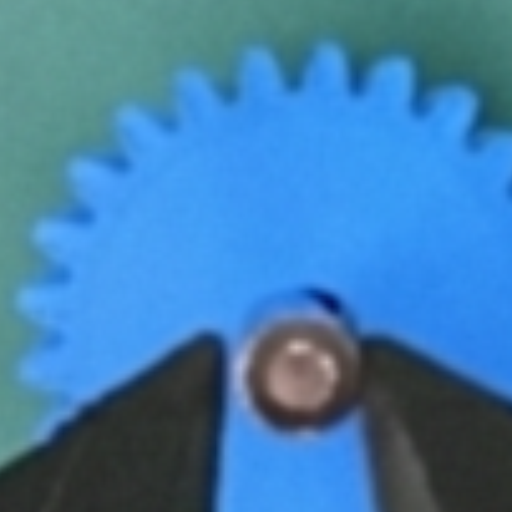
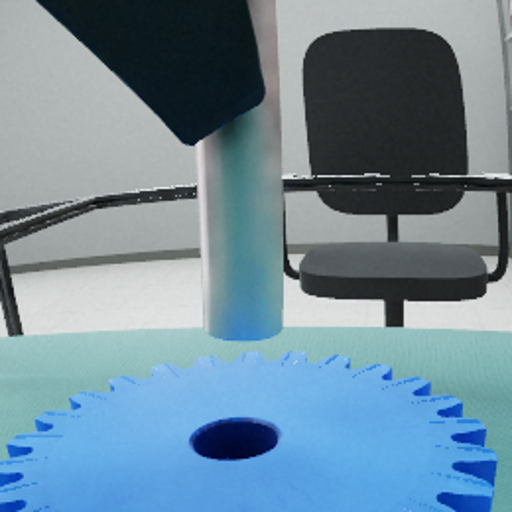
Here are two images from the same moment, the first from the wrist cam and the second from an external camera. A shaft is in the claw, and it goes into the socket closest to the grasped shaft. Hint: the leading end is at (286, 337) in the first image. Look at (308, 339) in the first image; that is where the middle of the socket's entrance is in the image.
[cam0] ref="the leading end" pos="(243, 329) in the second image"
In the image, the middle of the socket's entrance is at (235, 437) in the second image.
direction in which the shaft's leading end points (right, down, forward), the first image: [-0.05, 0.04, 1.00]
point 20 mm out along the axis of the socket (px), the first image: (313, 364)

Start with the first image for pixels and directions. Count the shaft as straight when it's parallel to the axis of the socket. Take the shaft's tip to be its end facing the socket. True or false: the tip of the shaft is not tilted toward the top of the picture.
True

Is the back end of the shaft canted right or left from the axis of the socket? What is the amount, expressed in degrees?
0.8 degrees right
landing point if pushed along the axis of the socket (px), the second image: (252, 426)
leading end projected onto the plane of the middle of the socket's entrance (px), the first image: (285, 319)
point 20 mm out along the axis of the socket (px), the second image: (222, 314)
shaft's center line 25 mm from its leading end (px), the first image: (292, 354)

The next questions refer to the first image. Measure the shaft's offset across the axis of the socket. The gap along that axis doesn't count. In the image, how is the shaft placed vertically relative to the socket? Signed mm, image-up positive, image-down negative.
+3 mm
